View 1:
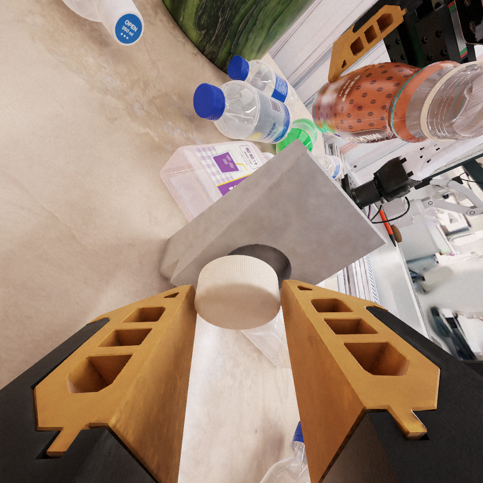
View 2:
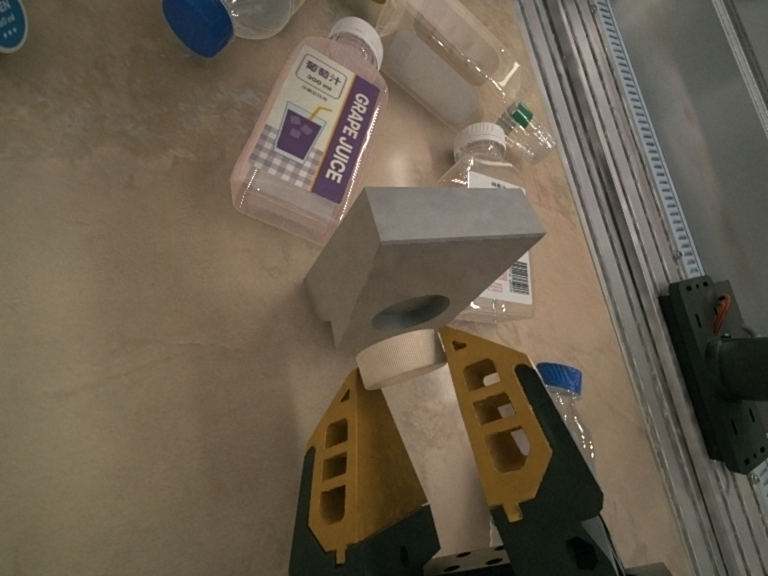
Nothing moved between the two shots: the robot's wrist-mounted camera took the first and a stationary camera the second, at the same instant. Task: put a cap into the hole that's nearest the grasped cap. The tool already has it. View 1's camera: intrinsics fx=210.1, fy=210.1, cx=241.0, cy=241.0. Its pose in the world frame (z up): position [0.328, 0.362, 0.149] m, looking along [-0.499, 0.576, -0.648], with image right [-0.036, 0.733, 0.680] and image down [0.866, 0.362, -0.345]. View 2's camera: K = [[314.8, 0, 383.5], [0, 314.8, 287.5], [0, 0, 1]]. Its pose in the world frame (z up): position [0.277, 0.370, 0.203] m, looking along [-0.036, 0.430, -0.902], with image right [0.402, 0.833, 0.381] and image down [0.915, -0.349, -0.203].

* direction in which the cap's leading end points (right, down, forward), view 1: [0.01, -0.64, 0.77]
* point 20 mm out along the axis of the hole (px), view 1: [256, 304]
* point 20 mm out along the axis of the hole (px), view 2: [424, 357]
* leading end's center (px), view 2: [397, 345]
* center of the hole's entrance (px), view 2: [410, 314]
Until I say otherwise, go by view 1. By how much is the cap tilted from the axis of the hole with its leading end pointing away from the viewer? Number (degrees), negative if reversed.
-4
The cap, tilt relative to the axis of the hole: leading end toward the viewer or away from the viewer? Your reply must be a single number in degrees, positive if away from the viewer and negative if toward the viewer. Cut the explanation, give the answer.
-4
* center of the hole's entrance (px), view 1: [255, 272]
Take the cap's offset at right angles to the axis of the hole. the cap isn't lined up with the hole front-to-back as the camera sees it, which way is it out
forward, toward the camera
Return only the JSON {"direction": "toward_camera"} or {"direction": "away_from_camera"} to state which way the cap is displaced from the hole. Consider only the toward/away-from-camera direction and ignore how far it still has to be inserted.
{"direction": "toward_camera"}
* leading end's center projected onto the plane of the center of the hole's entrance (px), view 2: [389, 319]
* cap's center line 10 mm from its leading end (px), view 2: [404, 368]
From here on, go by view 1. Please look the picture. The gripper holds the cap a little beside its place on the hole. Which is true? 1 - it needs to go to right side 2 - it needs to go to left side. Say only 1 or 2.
1
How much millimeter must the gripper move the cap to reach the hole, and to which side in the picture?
8.4 mm to the right
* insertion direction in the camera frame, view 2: [-0.25, -0.87, 0.43]
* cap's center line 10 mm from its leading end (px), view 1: [237, 302]
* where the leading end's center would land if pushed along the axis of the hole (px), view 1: [239, 265]
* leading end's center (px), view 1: [238, 283]
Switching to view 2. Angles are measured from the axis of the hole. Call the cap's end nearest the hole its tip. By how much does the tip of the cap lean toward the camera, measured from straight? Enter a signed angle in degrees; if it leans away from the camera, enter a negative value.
4°
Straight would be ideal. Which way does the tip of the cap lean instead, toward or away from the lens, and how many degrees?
Toward the lens, 4°
